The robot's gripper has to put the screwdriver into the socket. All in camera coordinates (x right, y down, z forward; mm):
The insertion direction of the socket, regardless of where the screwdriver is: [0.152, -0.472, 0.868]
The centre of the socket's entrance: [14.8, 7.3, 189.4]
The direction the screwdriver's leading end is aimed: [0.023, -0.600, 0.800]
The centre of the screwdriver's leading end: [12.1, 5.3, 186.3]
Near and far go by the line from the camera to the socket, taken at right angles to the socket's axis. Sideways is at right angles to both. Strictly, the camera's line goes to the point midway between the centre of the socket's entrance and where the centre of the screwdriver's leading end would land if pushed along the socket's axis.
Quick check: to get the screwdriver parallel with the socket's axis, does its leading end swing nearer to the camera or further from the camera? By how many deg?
Further, 7 degrees
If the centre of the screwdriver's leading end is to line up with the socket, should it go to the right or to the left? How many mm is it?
Right, 2.8 mm
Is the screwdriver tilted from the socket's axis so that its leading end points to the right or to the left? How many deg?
Left, 8 degrees
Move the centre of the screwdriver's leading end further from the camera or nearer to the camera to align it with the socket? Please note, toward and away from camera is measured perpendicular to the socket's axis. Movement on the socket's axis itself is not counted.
Further
